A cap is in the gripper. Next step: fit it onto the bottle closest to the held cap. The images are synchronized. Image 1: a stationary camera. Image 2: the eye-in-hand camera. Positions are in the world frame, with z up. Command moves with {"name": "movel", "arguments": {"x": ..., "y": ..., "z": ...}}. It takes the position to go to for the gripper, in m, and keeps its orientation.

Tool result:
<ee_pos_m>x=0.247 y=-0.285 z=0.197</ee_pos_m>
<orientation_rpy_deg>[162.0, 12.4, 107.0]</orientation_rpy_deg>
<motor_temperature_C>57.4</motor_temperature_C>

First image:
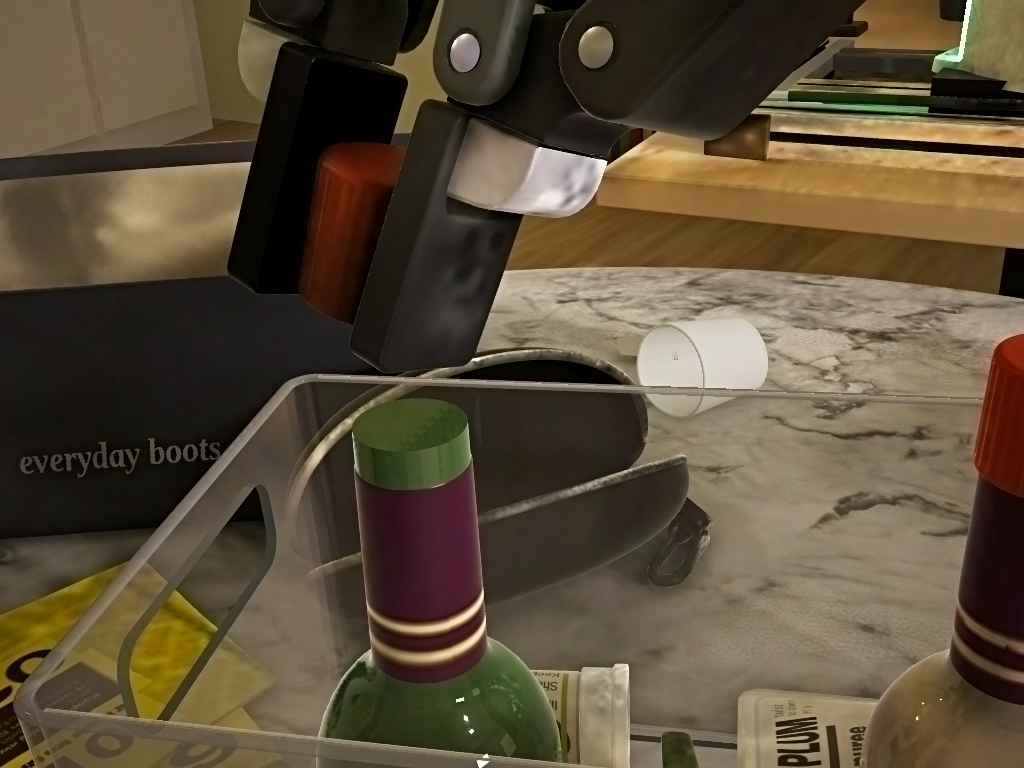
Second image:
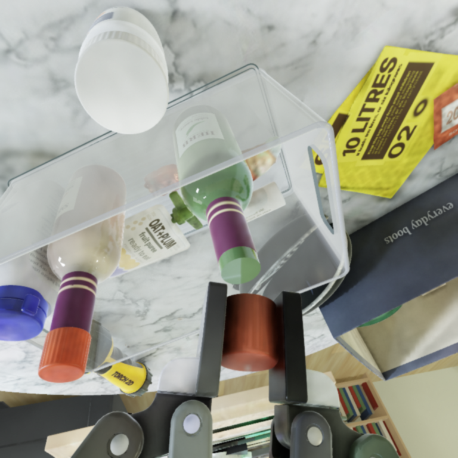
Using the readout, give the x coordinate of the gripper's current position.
0.247
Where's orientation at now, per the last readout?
[162.0, 12.4, 107.0]
